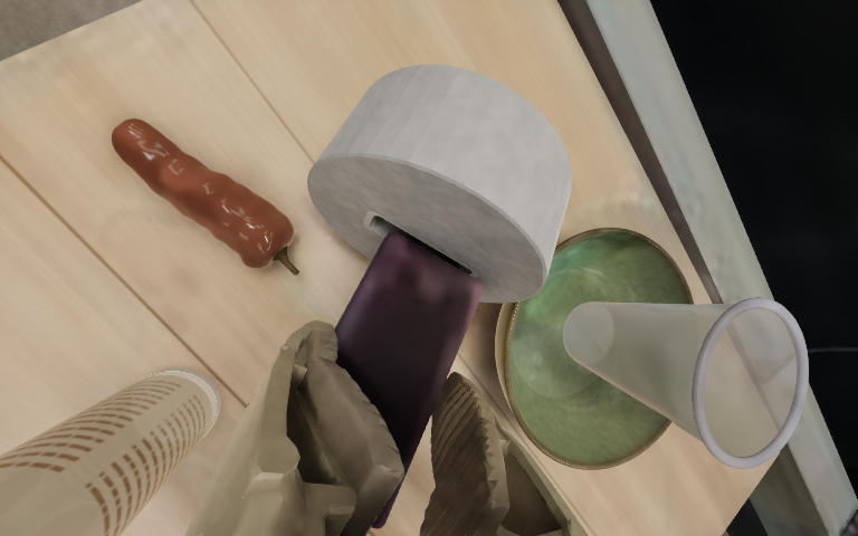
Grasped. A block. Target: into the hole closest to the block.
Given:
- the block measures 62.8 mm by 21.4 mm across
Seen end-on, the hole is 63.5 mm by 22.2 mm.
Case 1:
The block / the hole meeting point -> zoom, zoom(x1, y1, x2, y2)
zoom(370, 190, 680, 500)
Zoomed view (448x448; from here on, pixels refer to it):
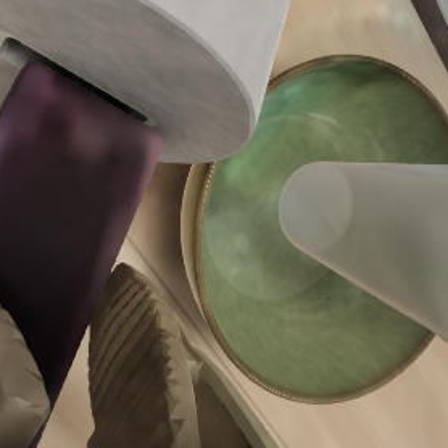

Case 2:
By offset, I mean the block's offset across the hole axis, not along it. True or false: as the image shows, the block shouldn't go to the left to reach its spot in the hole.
False

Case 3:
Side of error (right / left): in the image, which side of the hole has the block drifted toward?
Right

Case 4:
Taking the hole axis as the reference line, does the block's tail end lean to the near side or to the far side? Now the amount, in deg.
far side, 6°

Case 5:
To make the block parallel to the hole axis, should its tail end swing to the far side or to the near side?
near side

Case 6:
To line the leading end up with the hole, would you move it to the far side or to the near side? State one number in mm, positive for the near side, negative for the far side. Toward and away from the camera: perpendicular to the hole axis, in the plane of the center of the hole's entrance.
0.0

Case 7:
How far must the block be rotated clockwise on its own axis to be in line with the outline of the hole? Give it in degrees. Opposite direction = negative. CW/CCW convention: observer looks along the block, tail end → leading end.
-1

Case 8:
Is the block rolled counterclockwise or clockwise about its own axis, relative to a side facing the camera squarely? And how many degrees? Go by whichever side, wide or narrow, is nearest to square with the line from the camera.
clockwise, 16°

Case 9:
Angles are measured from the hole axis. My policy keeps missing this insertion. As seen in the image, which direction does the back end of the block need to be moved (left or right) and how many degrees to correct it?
Right, 2 degrees

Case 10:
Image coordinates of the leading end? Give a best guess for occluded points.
(95, 101)

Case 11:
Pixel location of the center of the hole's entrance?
(73, 86)

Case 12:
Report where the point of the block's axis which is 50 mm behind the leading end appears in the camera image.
(38, 219)

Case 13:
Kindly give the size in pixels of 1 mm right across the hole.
2.5

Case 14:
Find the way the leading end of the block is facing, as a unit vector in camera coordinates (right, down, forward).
[0.42, -0.87, 0.24]

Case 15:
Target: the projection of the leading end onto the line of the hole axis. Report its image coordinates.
(71, 90)

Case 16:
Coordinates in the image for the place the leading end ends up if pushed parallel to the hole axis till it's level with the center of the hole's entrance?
(97, 97)

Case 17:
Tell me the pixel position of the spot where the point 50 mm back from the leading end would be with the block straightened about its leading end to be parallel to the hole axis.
(42, 220)

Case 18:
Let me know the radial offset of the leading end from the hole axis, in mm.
10.5 mm
